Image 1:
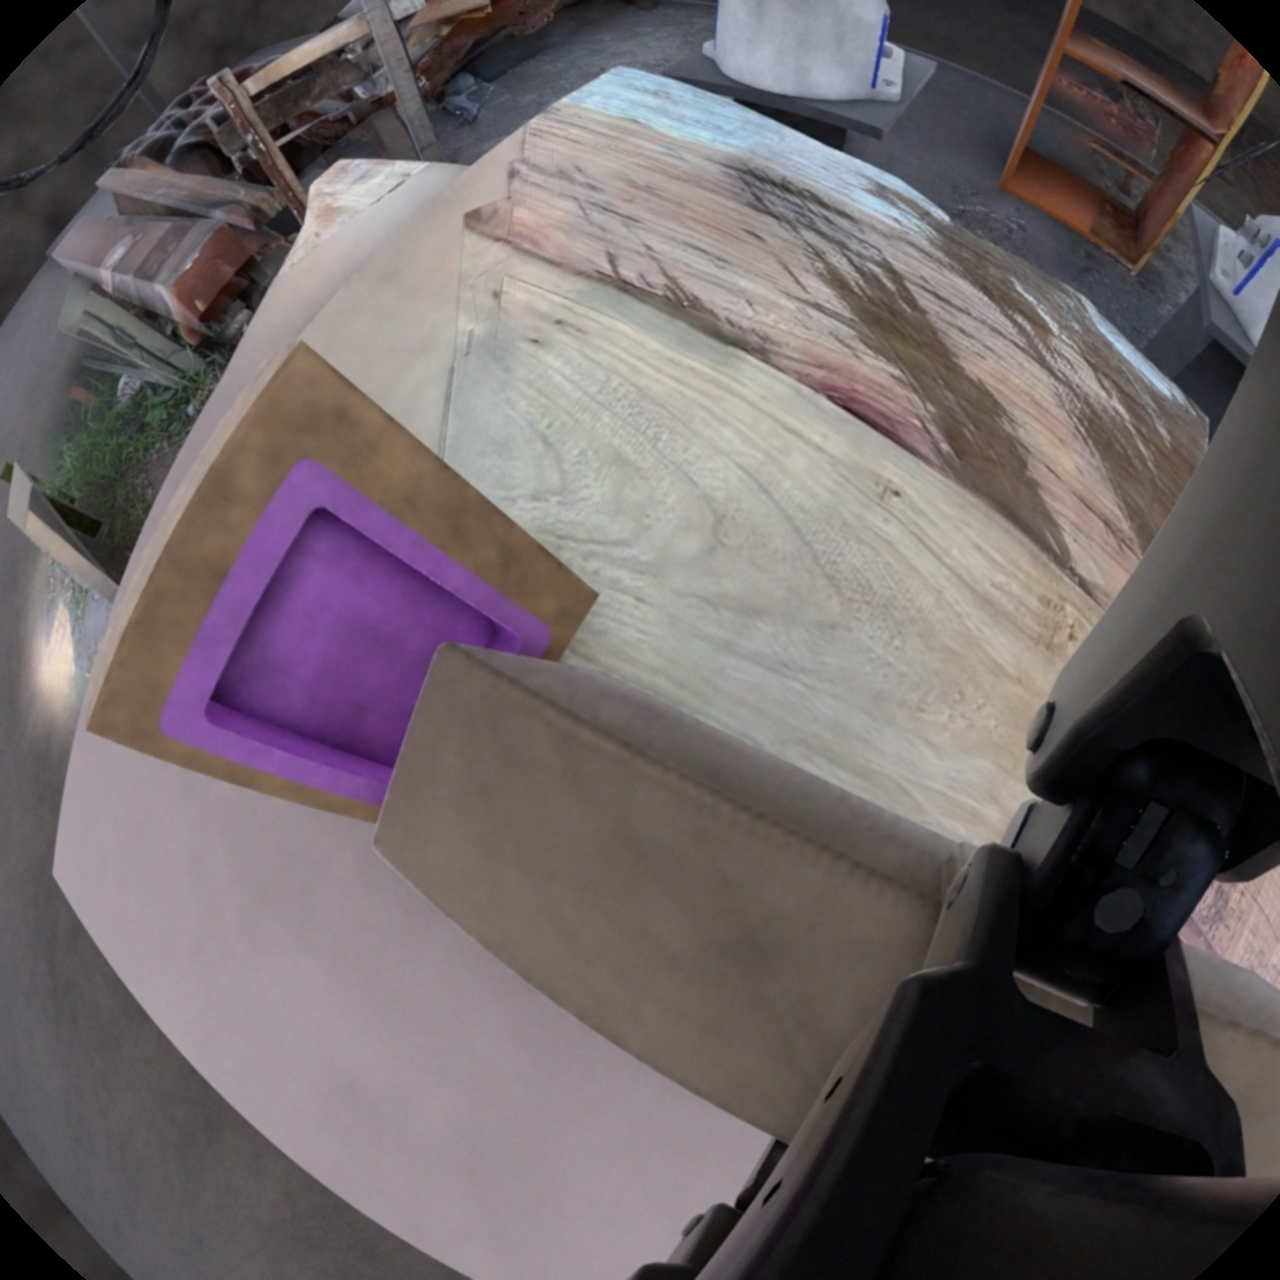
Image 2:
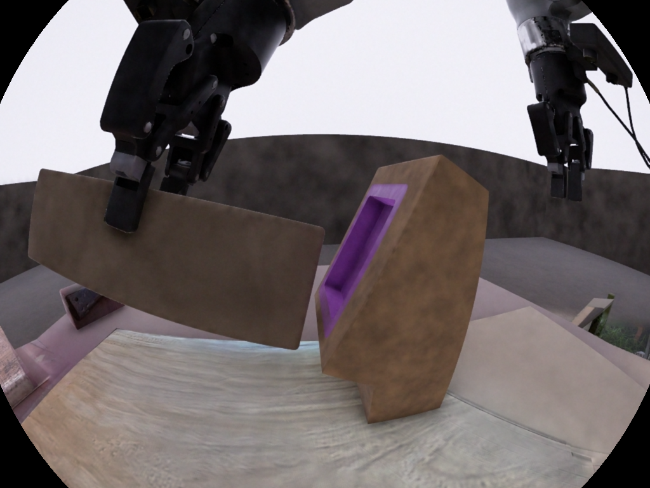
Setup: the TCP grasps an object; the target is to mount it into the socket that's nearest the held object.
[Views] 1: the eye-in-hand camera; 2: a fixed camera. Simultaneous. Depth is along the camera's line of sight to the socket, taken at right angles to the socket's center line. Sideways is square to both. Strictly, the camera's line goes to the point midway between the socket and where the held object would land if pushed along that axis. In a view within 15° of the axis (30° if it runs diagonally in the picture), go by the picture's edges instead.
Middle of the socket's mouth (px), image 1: (377, 674)
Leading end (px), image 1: (496, 746)
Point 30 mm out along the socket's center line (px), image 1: (438, 735)
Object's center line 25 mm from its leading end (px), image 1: (573, 797)
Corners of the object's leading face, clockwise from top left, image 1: (435, 637), (598, 669), (537, 814), (365, 846)
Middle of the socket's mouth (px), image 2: (353, 250)
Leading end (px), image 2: (307, 283)
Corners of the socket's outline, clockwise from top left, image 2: (369, 195), (396, 199), (331, 321), (324, 284)
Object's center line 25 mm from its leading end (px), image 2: (266, 275)
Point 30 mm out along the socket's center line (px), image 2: (306, 229)
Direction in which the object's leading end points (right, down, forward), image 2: [0.96, 0.22, 0.18]
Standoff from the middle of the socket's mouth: 16 mm
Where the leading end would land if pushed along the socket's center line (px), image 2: (330, 293)
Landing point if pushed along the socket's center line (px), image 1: (463, 718)
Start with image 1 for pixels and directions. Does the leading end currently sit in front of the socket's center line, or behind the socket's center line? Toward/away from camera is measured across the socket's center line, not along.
Behind
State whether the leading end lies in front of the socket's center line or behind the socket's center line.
Behind
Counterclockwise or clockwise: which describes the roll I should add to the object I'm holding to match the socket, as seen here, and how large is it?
Clockwise, 12°.
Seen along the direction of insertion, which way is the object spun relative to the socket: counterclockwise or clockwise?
It's spun counterclockwise.
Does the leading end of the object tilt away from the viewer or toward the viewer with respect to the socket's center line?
Toward
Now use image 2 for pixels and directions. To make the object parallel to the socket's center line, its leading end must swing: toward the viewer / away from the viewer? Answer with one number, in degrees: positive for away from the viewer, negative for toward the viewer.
0
